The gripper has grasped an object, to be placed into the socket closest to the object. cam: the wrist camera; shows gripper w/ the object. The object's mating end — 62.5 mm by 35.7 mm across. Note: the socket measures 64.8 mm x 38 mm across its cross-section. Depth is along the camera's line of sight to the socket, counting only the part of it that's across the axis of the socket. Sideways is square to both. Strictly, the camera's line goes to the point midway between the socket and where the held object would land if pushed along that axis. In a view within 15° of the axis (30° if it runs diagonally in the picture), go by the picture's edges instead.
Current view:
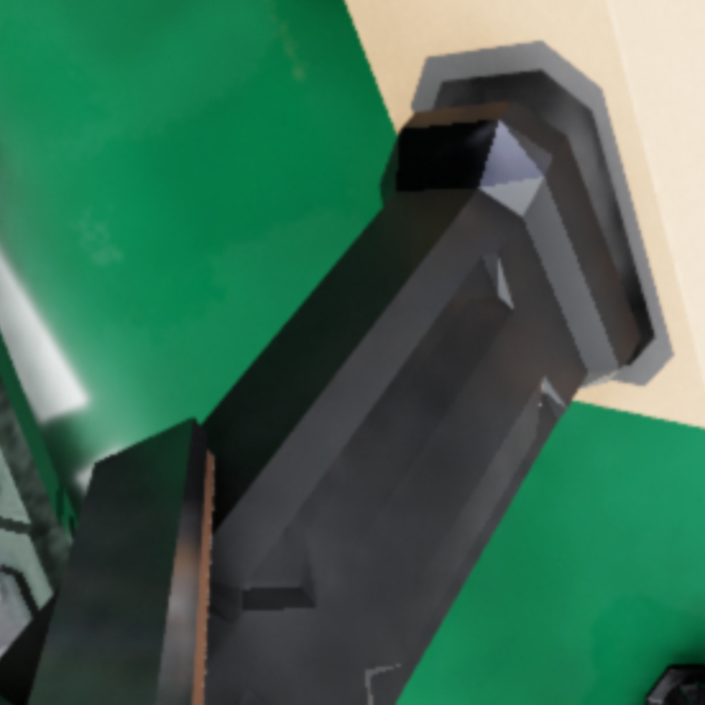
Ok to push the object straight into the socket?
Not yet. Swing the object's back end 8 degrees toward the top of the picture, pivoting on its leading end. Then push it straight in.
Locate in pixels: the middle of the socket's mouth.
(539, 227)
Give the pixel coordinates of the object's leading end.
(523, 241)
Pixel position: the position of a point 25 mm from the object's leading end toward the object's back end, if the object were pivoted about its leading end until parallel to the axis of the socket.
(446, 315)
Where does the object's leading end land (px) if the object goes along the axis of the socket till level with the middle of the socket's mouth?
(537, 226)
